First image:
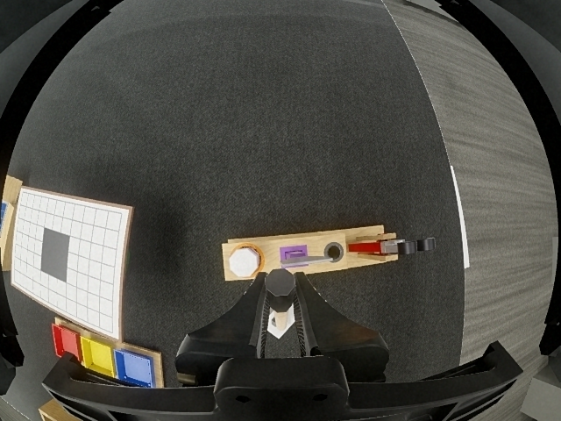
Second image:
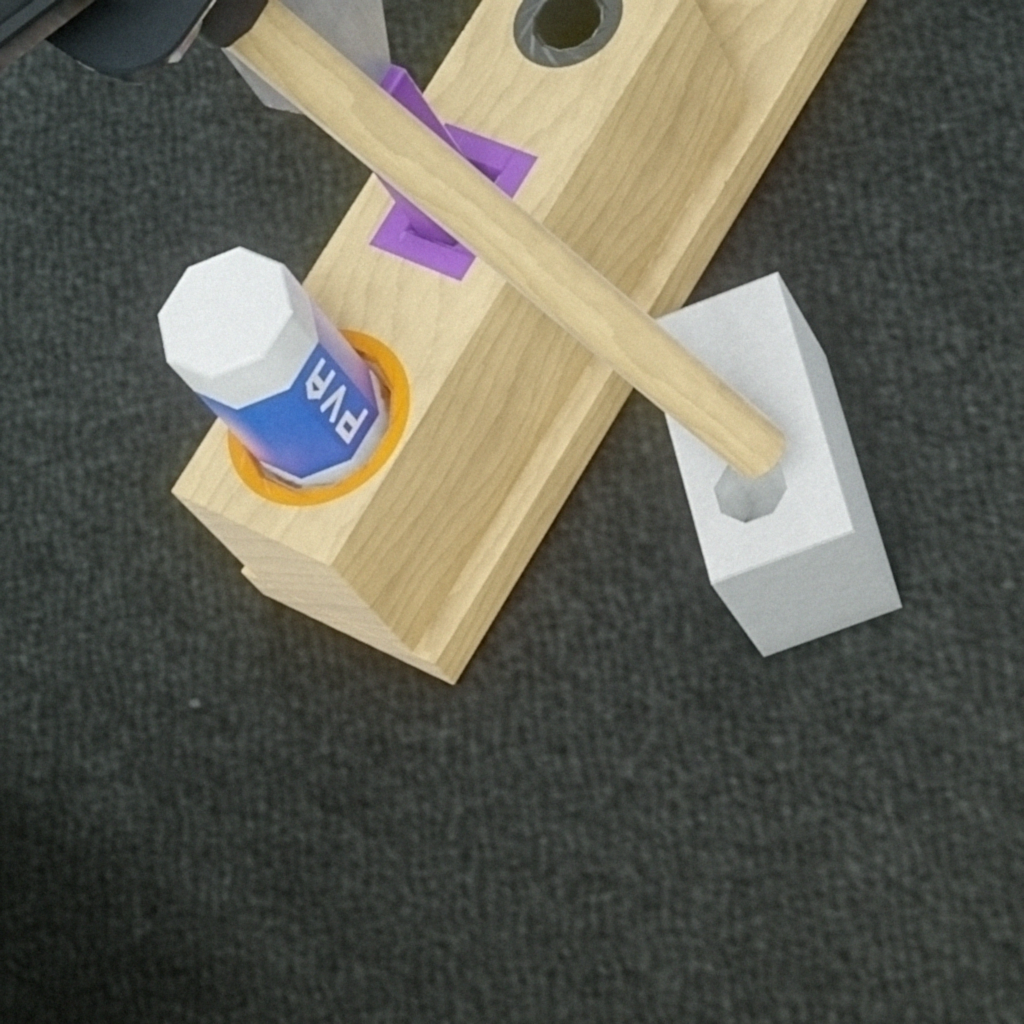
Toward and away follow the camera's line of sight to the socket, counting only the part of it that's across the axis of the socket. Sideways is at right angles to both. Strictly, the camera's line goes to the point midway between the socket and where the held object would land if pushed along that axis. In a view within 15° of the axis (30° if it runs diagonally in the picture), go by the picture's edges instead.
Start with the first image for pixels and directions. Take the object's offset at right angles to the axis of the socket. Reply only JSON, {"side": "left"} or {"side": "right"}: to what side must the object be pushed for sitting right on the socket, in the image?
{"side": "left"}

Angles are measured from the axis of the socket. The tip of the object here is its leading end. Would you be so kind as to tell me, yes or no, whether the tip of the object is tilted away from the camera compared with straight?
Yes

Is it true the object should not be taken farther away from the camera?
Yes
